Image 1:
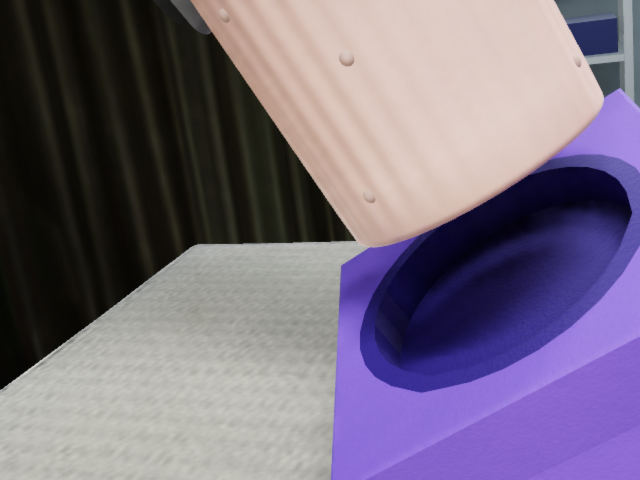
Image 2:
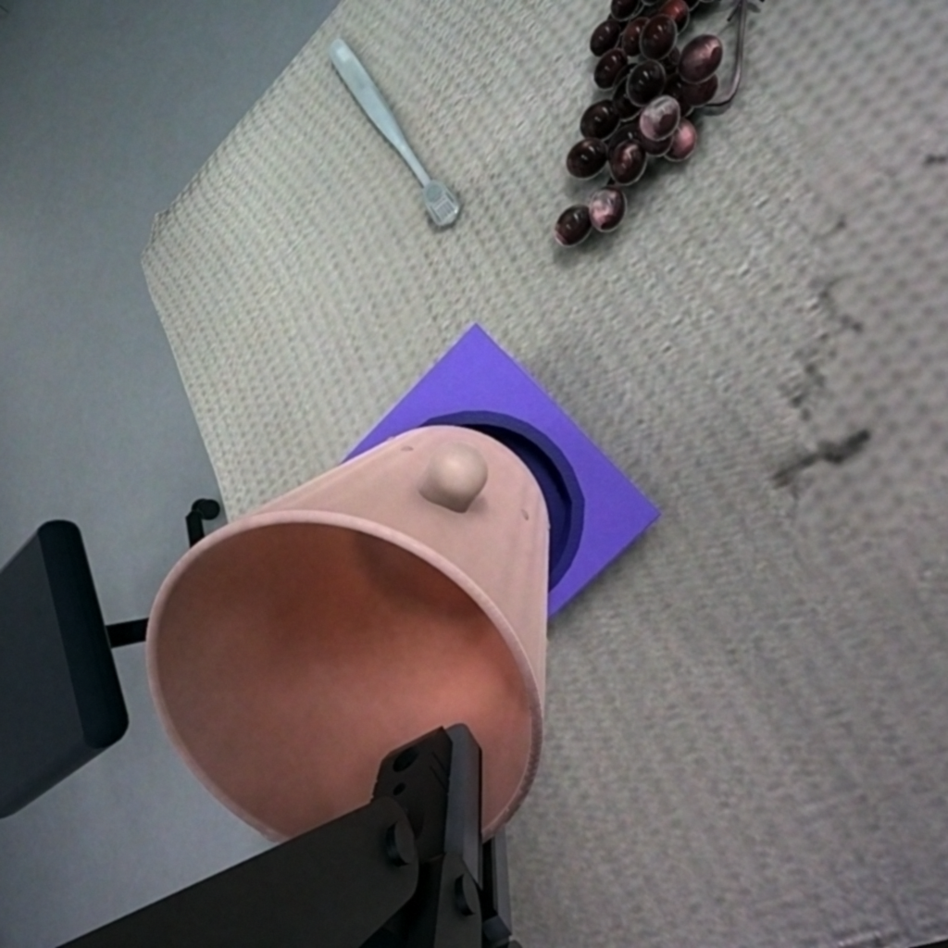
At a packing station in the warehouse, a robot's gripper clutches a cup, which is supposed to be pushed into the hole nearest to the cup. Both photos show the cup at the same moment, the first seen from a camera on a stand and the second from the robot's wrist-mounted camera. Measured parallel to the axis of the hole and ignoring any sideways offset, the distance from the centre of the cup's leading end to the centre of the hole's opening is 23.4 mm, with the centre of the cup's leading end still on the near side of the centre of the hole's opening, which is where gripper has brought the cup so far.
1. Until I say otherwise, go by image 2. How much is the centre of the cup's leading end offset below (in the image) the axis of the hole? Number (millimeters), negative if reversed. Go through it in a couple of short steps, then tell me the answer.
Leading end at (447, 523), hole at (476, 518)
Gap along the axis ≈ 23.4 mm
Pushed straight in, it lands at (450, 509)
Its miss has a component of 8.7 px toward the top of the picture
Scale that way ≈ 2.33 px/mm
Offset = 8.7 / 2.33 = 3.7 mm
So: -3.7

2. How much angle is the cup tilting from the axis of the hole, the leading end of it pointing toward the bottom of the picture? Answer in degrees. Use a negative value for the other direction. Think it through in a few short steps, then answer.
Leading end at (447, 523)
50 mm back along its center line: (407, 588)
If it were straight, that would be at (440, 569)
The difference has a component of 20.7 px toward the bottom of the picture
At about 3.48 px/mm, that's 20.7 / 3.48 = 5.9 mm
Its rear end leans asin(5.9 / 50) = 7° that way, so its leading end points toward the top of the picture
So: -7

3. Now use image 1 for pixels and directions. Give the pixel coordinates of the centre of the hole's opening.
(491, 263)

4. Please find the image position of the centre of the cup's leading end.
(476, 172)

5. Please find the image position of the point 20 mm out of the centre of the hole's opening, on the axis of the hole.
(452, 210)

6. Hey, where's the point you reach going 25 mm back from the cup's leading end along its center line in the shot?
(428, 93)

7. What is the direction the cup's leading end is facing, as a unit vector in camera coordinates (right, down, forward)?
[0.54, 0.82, 0.16]

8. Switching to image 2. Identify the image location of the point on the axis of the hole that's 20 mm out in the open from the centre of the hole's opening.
(477, 530)

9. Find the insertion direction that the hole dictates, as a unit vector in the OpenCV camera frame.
[-0.01, -0.15, 0.99]

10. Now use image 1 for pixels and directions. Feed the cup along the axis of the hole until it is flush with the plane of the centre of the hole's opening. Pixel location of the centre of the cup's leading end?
(521, 234)
